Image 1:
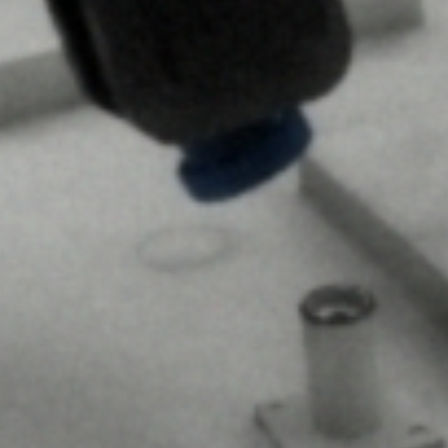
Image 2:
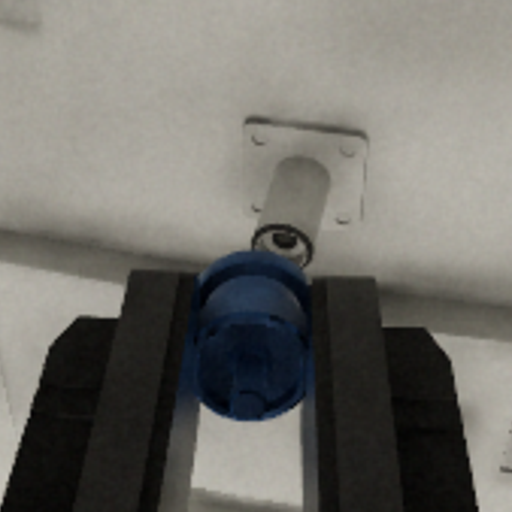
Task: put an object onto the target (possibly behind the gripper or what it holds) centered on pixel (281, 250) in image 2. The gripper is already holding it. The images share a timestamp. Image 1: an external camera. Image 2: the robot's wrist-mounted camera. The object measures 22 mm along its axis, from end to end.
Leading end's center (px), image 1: [252, 166]
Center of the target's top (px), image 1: [337, 301]
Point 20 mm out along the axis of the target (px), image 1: [318, 129]
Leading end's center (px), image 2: [253, 304]
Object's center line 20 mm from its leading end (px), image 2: [247, 394]
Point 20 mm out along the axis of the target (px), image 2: [248, 361]
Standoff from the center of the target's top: 18 mm
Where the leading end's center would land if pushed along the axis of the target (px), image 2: [283, 207]
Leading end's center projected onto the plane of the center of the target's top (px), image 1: [273, 319]
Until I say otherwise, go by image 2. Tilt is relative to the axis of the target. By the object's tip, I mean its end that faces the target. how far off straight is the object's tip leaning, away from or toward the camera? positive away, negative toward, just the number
+20.4°
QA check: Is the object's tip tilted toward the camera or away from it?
The tip is tilted 20.4° away from the camera.
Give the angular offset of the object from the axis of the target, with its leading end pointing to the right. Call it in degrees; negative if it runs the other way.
-6.1
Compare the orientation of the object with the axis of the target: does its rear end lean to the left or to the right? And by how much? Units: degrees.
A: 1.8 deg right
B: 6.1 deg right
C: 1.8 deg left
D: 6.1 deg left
B
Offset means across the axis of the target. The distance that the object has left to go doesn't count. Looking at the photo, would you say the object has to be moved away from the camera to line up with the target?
Yes
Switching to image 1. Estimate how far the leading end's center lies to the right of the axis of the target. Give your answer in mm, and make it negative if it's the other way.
-7
